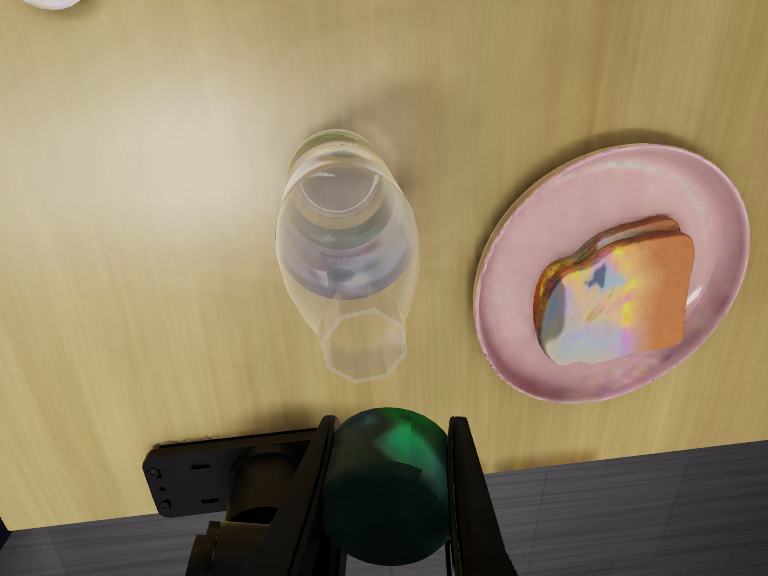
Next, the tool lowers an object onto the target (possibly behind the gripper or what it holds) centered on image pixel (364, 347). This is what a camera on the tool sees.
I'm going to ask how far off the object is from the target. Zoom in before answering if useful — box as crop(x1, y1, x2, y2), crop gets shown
crop(250, 220, 570, 540)
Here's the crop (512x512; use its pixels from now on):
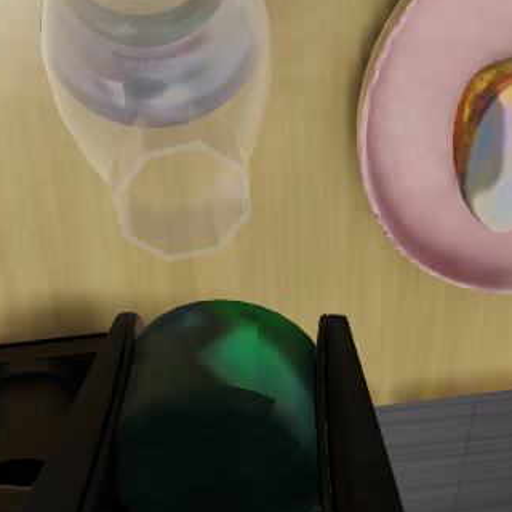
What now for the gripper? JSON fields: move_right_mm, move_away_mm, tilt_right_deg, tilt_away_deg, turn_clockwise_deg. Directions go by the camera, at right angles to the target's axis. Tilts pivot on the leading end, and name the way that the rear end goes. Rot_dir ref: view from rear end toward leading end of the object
{"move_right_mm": -1.9, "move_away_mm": -17.5, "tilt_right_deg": 11, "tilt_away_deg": 4, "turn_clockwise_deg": 0}
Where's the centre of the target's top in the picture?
(183, 203)
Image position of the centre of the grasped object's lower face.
(225, 383)
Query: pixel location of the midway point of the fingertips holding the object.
(226, 339)
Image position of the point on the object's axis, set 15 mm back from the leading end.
(218, 461)
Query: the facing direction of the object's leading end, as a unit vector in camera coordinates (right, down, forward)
[0.07, -0.39, 0.92]
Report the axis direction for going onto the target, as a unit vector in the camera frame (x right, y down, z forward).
[-0.12, -0.43, 0.89]
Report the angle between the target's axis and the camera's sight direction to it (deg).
33°
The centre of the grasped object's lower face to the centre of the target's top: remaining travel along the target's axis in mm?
25.5 mm
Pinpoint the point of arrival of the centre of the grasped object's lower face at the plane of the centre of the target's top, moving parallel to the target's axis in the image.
(206, 280)
